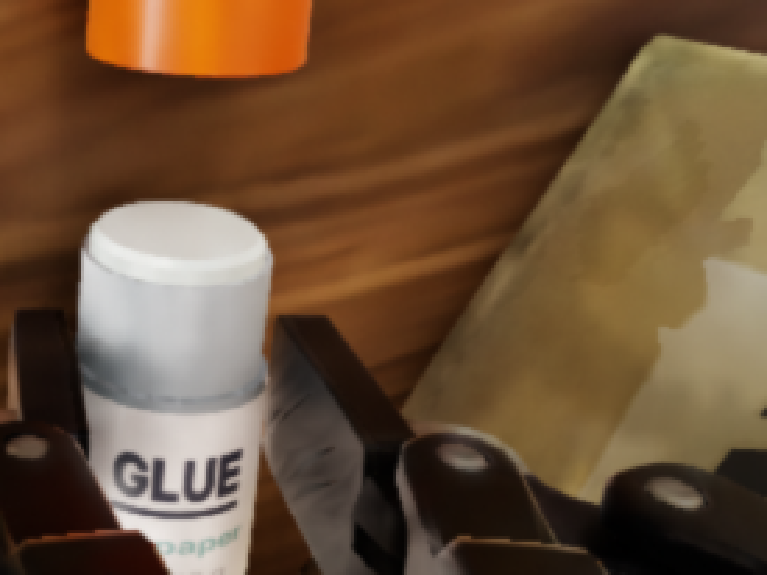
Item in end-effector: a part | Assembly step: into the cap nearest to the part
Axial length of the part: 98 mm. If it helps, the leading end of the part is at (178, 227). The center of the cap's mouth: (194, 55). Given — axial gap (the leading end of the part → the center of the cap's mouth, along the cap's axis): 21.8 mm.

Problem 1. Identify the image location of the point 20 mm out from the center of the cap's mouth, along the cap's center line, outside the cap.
(181, 206)

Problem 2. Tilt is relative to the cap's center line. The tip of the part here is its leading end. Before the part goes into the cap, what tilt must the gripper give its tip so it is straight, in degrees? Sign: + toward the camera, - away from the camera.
-3°

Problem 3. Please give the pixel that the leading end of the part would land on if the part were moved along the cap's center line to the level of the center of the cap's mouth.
(192, 60)
